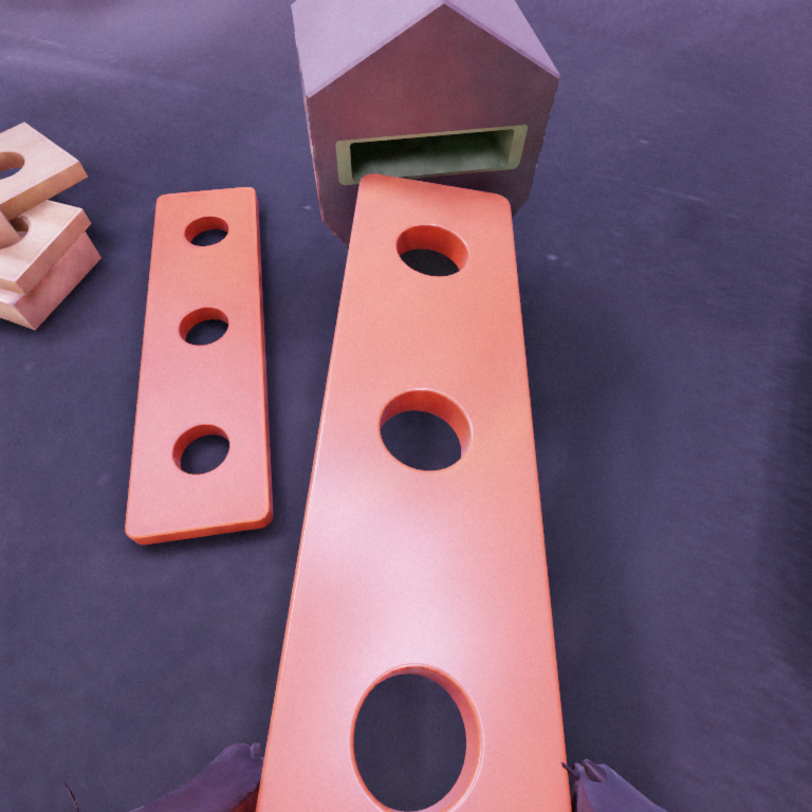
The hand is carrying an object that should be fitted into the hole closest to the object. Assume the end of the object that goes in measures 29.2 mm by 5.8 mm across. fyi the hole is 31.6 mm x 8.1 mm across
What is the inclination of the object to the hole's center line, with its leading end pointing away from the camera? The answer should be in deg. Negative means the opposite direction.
6
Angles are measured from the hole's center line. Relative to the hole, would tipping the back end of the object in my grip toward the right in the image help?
Yes
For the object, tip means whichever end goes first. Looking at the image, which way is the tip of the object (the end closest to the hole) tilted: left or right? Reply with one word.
right
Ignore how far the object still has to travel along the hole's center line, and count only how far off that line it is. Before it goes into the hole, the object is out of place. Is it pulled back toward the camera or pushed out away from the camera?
Pushed out
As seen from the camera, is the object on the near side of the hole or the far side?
far
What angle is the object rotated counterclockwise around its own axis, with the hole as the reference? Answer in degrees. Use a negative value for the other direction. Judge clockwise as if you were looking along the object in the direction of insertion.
-7
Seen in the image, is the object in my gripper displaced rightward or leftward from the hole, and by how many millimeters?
Leftward, 2.1 mm
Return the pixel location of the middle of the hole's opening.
(432,155)
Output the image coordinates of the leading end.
(433,195)
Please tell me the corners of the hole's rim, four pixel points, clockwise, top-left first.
(349,143), (514,128), (506,166), (352,181)
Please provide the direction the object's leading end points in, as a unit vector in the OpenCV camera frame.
[0.05, -0.84, 0.54]
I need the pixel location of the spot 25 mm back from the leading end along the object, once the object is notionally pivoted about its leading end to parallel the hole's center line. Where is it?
(464,289)
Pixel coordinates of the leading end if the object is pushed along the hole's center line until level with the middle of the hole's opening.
(427,177)
